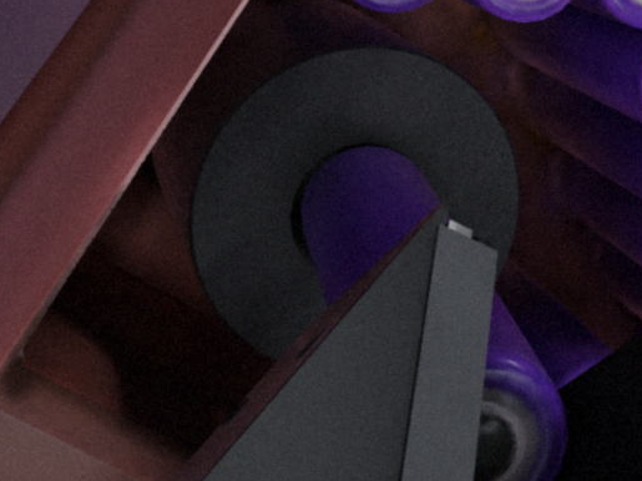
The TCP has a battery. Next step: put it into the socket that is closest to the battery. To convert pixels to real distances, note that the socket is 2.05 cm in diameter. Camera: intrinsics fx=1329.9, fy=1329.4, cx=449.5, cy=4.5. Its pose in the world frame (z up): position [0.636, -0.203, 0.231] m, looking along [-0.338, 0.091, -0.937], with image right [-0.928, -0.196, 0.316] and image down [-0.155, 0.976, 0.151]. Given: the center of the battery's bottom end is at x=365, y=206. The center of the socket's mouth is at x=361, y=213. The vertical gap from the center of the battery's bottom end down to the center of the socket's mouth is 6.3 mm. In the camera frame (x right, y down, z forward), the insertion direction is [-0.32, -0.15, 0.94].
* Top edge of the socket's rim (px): x=361, y=142
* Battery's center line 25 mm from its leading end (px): x=398, y=278
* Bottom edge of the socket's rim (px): x=362, y=282
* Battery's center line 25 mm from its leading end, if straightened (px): x=418, y=267
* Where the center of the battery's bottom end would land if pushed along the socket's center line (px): x=353, y=193
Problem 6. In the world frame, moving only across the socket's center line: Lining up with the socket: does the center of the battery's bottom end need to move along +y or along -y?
+y
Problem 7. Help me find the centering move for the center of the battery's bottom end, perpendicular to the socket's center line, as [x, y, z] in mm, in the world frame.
[-1.7, 2.7, 0.0]
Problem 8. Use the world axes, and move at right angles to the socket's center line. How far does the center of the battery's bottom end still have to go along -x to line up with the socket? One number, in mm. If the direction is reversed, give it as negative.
+1.7
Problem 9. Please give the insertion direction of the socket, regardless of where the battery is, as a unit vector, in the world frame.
[0.00, 0.00, -1.00]
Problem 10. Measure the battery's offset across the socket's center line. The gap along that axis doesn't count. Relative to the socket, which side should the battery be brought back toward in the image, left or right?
Right
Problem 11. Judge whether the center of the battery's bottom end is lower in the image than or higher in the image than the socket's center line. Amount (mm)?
3.0 mm higher
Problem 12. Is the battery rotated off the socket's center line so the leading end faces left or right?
Right
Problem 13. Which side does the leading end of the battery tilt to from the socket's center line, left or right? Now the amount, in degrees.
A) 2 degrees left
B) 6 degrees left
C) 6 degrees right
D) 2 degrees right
C
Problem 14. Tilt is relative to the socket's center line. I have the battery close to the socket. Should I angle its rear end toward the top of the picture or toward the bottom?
Top
